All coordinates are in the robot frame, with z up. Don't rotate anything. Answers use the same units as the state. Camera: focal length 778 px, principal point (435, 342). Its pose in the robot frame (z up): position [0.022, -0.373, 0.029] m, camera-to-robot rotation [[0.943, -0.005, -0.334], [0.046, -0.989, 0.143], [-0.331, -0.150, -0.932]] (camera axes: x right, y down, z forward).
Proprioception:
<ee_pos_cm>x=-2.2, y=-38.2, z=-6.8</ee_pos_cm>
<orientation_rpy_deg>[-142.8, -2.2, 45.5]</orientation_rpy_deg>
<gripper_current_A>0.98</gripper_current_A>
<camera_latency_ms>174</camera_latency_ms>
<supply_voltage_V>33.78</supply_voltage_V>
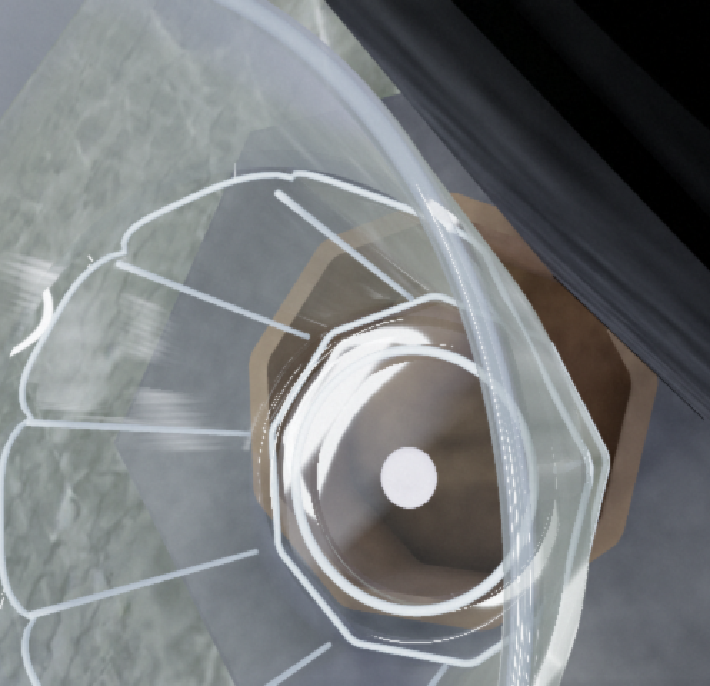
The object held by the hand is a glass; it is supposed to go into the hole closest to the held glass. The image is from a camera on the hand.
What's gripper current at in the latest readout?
0.98 A

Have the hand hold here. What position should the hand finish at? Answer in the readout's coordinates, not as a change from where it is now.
x=-2.2, y=-38.2, z=-6.8
